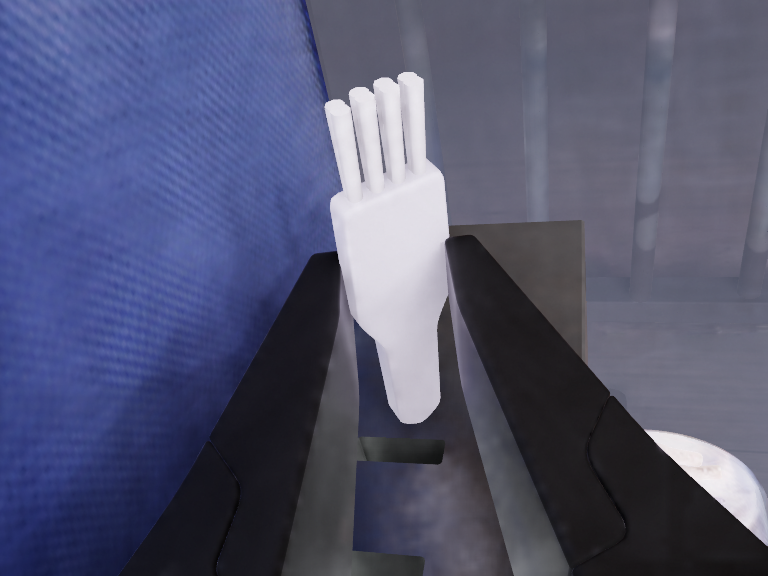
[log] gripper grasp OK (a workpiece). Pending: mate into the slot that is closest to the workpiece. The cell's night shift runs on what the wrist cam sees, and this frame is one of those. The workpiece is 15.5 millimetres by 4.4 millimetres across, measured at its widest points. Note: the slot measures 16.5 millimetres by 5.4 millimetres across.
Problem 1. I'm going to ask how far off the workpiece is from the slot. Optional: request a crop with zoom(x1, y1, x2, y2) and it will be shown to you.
zoom(240, 90, 680, 530)
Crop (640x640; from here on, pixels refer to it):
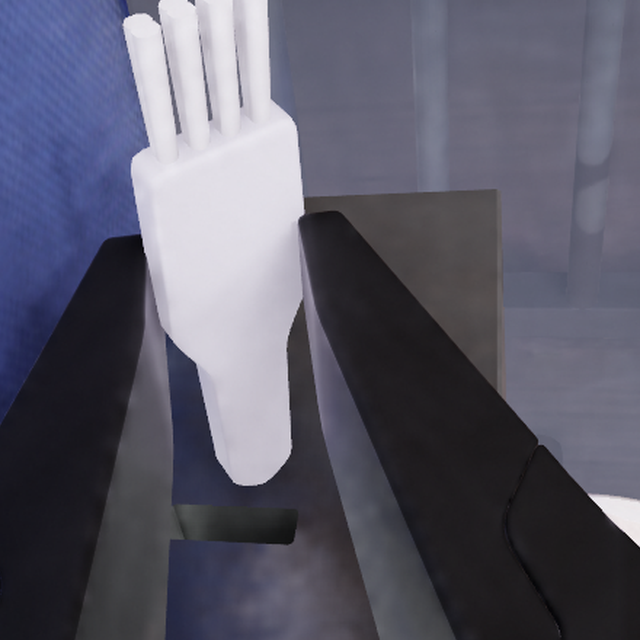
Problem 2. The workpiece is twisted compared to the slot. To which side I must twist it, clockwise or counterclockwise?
Clockwise
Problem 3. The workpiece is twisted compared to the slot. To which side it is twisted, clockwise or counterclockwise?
Counterclockwise
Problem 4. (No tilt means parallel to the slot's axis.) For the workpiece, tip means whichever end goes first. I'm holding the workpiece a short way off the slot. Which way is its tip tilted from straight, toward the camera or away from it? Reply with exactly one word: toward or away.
away
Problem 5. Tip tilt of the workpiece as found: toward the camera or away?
As found, the tip is tilted 7° away from the camera.
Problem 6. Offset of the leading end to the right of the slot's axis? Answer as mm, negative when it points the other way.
4.6
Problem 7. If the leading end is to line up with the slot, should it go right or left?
Left
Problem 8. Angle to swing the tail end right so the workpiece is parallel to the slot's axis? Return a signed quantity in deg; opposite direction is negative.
-4
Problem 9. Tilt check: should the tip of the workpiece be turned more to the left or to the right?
right
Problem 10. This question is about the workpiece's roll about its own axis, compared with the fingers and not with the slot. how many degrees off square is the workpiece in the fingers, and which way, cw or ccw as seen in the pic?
26° ccw
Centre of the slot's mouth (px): [230, 523]
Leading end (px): [256, 471]
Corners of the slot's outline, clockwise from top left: [172, 503], [299, 509], [293, 545], [162, 538]
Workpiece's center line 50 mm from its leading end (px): [211, 130]
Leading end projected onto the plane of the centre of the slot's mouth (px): [268, 519]
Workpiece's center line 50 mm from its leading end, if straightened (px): [164, 100]
